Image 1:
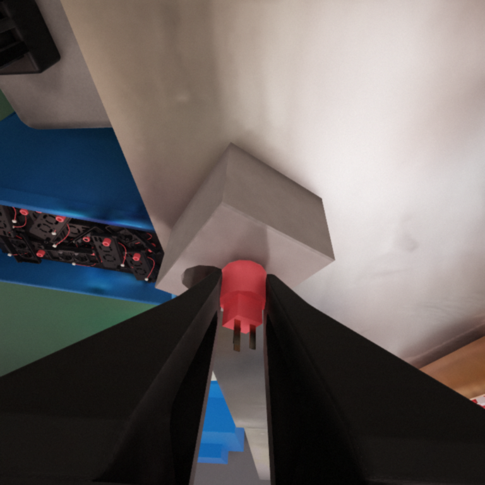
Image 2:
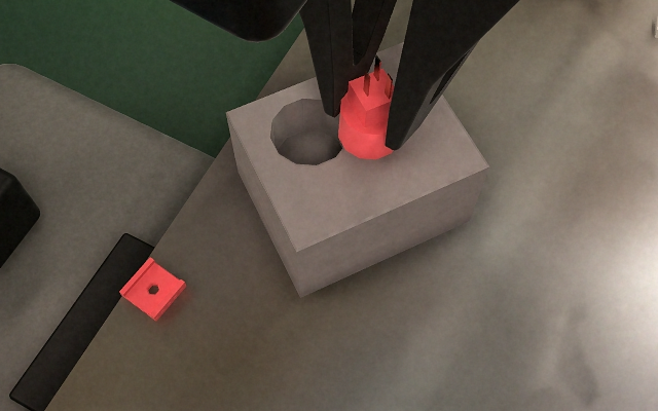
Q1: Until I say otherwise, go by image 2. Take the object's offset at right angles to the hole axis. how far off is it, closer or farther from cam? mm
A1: closer, 1 mm
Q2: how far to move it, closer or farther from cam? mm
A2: farther, 1 mm
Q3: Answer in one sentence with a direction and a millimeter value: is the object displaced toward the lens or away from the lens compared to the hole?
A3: It is displaced 1 mm toward the lens.
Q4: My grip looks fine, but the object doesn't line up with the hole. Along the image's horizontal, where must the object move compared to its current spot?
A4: To the left of it.
